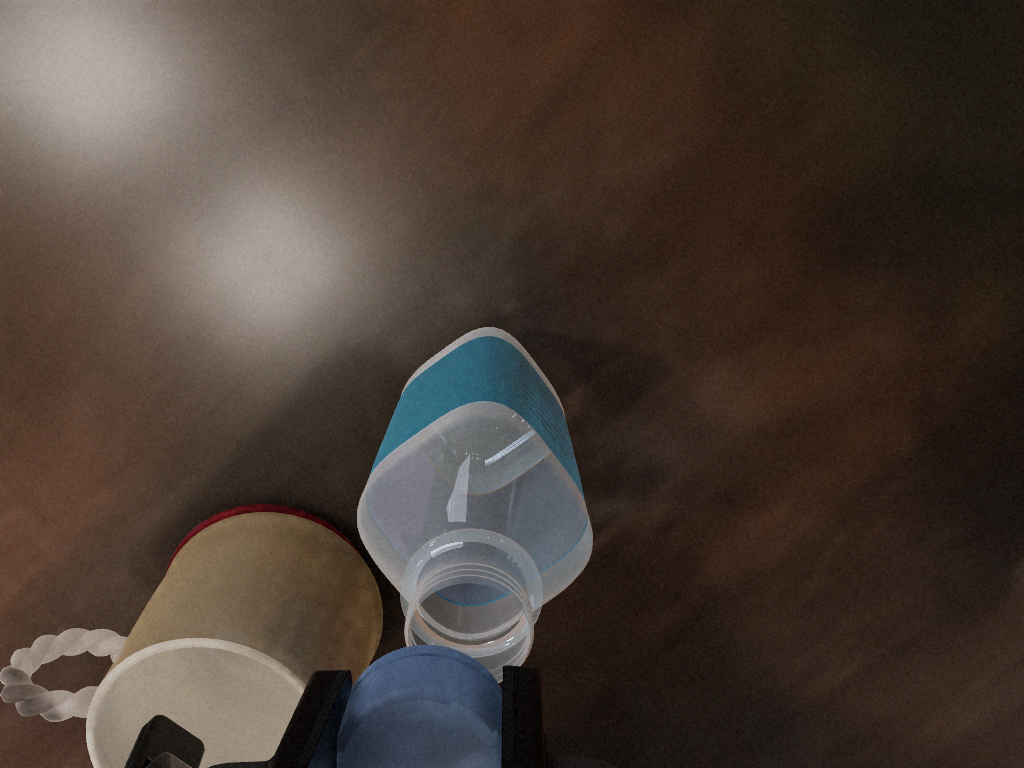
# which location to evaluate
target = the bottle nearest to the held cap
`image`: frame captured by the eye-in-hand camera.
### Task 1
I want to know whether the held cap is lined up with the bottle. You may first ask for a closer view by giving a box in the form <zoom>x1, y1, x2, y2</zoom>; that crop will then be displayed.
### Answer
<zoom>260, 448, 580, 768</zoom>
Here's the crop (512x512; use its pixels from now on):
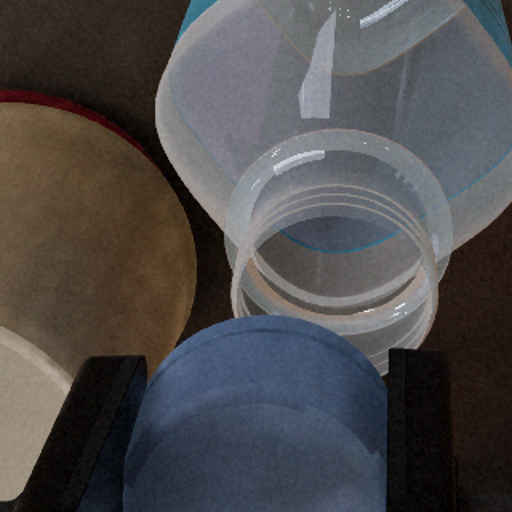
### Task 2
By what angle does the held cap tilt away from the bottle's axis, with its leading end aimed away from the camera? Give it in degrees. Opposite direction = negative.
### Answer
6
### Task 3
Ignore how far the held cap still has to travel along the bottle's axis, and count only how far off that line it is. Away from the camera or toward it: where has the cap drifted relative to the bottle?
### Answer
Away from it
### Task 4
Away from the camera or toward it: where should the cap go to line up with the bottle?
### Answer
Toward it
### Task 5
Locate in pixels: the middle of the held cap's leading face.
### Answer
(267, 433)
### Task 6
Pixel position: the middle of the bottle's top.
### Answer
(334, 300)
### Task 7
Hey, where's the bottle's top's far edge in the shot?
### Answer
(325, 389)
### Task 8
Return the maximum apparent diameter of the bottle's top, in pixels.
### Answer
207
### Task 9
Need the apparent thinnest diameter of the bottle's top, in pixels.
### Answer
179
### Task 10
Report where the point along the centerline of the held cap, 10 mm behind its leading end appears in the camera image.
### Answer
(260, 485)
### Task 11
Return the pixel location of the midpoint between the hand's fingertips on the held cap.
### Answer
(268, 431)
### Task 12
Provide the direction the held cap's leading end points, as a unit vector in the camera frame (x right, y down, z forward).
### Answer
[-0.02, -0.19, 0.98]
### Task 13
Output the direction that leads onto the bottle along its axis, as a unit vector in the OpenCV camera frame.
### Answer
[-0.01, -0.28, 0.96]
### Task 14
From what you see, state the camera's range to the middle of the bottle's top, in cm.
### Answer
18.2 cm
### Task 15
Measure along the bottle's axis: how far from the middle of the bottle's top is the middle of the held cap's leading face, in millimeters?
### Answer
17 mm
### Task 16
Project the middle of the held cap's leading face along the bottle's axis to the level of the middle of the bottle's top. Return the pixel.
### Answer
(278, 345)
